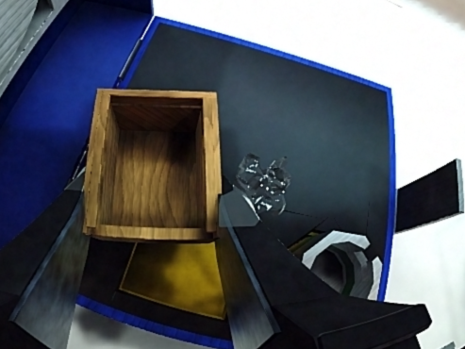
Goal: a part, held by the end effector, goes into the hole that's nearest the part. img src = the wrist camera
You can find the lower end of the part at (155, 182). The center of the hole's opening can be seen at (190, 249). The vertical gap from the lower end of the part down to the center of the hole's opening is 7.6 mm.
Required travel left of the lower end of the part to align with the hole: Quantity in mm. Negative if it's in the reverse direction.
-15.8

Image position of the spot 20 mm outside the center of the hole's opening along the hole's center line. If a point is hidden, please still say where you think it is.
(194, 247)

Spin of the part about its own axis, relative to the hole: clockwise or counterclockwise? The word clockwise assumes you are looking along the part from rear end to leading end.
Counterclockwise

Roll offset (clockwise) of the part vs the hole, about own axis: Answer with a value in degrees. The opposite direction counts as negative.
-17

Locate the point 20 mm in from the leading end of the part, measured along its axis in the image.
(154, 169)

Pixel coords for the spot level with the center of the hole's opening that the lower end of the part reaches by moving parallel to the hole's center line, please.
(156, 186)

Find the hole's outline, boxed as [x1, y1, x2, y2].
[115, 175, 258, 322]

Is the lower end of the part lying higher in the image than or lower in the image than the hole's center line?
Higher
